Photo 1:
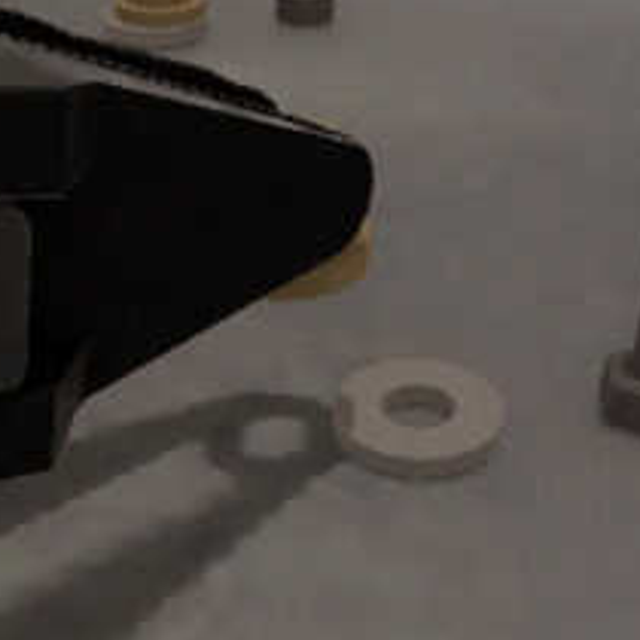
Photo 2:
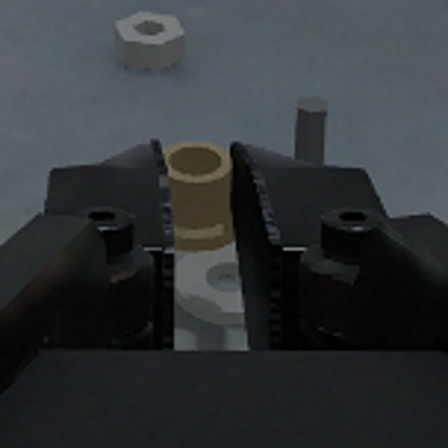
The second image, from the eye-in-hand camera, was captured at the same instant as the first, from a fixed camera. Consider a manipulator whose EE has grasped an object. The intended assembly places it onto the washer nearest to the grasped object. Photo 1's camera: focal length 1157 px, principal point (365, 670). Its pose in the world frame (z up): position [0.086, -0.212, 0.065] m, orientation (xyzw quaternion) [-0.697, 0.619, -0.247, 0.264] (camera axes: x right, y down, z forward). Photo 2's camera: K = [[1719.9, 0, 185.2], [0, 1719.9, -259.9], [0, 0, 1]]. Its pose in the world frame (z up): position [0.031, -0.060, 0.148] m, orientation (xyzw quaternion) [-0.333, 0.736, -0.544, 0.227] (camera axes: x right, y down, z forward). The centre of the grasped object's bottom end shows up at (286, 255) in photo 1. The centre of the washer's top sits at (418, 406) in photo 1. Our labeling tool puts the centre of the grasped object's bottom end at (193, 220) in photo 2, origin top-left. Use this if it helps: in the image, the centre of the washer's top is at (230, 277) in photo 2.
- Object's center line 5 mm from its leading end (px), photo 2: (194, 187)
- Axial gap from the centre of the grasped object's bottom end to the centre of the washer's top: 16 mm

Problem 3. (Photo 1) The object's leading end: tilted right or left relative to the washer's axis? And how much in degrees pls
Right, 1°
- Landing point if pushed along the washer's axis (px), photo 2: (190, 323)

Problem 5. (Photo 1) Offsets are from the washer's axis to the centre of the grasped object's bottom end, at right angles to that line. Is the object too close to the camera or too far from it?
Too close

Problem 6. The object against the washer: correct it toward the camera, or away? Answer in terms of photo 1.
away
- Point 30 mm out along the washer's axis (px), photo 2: (238, 87)
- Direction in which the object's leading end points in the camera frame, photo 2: [-0.02, 0.95, 0.32]
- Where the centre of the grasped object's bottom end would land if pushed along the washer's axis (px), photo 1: (292, 421)

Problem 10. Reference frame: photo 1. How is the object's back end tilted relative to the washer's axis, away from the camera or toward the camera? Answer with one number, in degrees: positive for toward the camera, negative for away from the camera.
0
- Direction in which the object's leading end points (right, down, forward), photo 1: [0.00, 0.68, 0.74]

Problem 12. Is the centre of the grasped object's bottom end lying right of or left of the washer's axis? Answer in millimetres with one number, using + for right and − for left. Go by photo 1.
-12

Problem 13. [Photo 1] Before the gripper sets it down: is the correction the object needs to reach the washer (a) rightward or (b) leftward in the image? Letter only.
a
